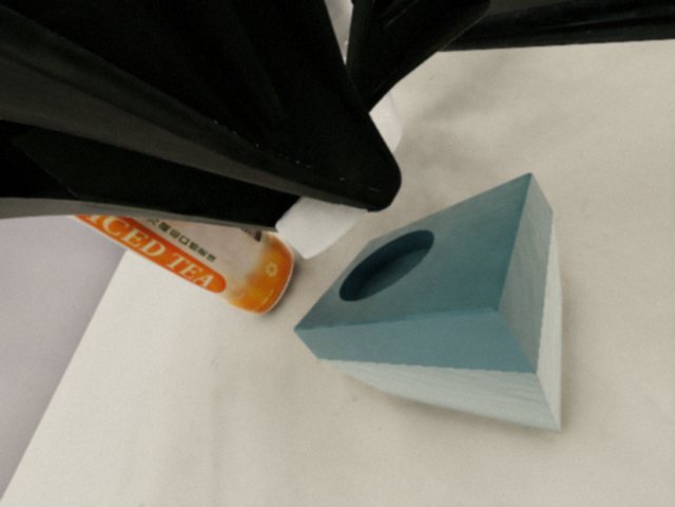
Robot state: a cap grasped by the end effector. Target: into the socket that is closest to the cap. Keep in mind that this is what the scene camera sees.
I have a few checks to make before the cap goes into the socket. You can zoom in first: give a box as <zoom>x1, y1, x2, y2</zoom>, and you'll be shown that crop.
<zoom>240, 100, 500, 360</zoom>
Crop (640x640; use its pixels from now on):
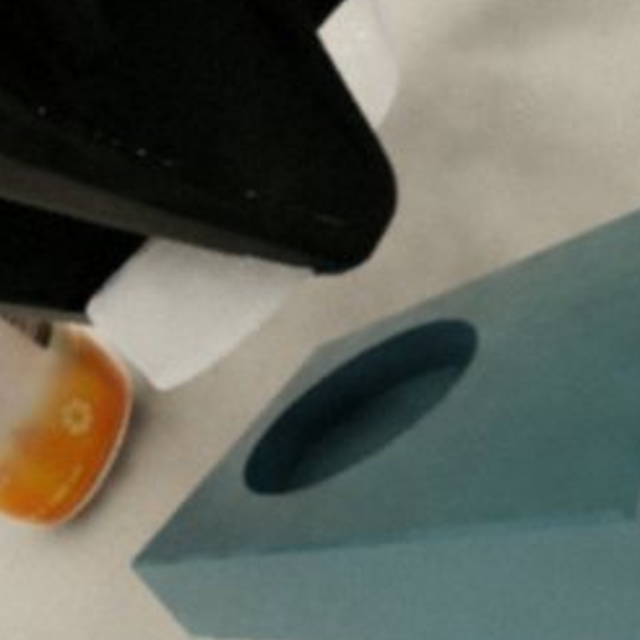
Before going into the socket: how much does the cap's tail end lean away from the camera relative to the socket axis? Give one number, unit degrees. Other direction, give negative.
-4.6
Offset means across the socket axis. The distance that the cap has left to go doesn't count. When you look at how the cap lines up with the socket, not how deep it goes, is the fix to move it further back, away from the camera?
Yes
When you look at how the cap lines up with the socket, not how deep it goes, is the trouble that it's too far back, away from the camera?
No
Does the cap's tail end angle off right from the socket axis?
no
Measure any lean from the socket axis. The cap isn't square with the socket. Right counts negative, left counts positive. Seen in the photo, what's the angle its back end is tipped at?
6.2°
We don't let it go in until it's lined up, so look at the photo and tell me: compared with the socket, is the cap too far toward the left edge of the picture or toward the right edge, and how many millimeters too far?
Toward the left edge, 3.1 mm
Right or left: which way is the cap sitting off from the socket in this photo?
left
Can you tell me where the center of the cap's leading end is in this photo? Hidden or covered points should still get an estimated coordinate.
[247, 298]
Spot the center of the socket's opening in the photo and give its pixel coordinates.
[352, 401]
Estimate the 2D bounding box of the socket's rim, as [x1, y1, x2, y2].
[243, 319, 477, 494]
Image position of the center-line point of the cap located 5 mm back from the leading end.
[218, 268]
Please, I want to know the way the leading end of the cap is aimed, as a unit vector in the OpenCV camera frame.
[0.67, 0.69, 0.26]
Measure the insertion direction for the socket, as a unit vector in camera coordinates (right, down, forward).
[0.59, 0.78, 0.20]
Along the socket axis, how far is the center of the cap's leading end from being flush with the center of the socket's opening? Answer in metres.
0.0190 m
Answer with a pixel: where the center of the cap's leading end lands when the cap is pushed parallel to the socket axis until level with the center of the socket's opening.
[336, 420]
